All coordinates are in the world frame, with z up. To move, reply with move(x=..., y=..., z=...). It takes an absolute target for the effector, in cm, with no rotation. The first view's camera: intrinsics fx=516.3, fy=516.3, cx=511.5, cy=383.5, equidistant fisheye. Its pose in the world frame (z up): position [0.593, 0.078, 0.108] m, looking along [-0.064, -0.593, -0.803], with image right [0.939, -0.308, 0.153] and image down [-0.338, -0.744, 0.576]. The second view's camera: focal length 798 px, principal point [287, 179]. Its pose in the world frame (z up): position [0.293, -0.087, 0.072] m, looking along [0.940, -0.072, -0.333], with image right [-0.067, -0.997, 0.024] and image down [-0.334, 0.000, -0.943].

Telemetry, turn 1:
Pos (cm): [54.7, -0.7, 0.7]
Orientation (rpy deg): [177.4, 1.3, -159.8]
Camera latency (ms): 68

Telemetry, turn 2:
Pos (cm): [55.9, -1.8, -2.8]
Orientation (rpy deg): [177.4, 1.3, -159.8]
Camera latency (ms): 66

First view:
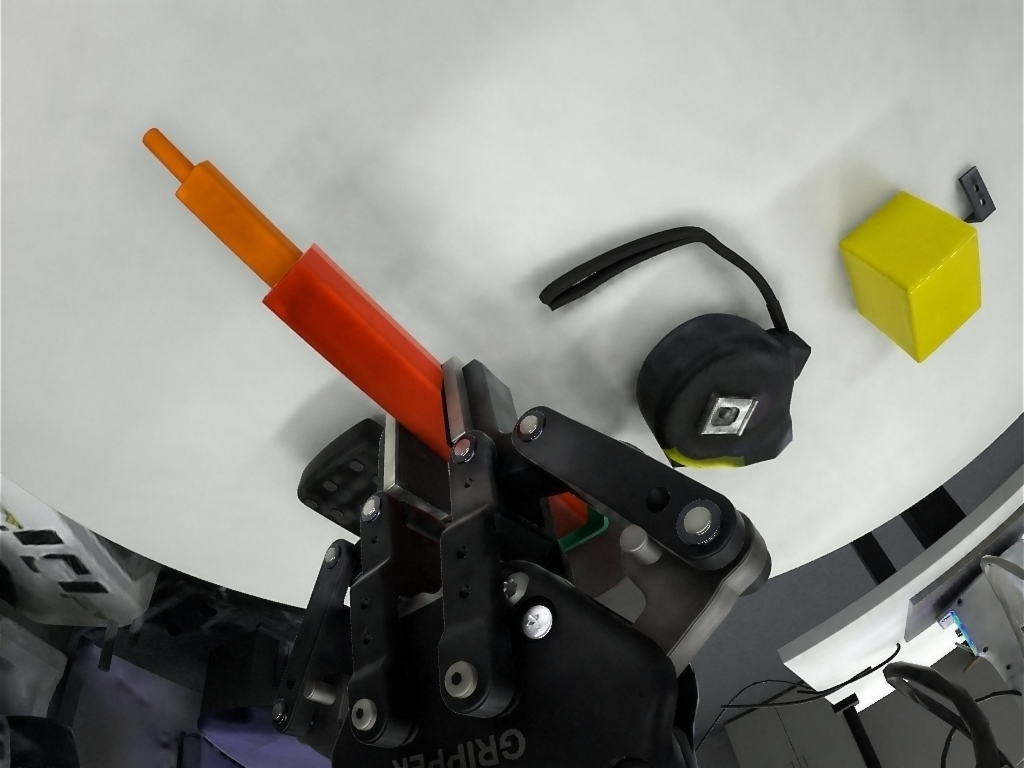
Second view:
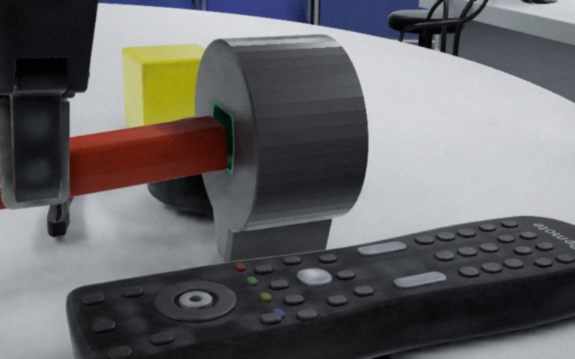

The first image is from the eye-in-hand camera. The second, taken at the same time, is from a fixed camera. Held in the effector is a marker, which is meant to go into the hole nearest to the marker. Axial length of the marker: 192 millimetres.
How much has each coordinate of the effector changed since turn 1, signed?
[1.2, -1.1, -3.5]
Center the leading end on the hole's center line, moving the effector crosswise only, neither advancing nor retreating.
move(x=56.2, y=-1.7, z=-2.7)
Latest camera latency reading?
66 ms
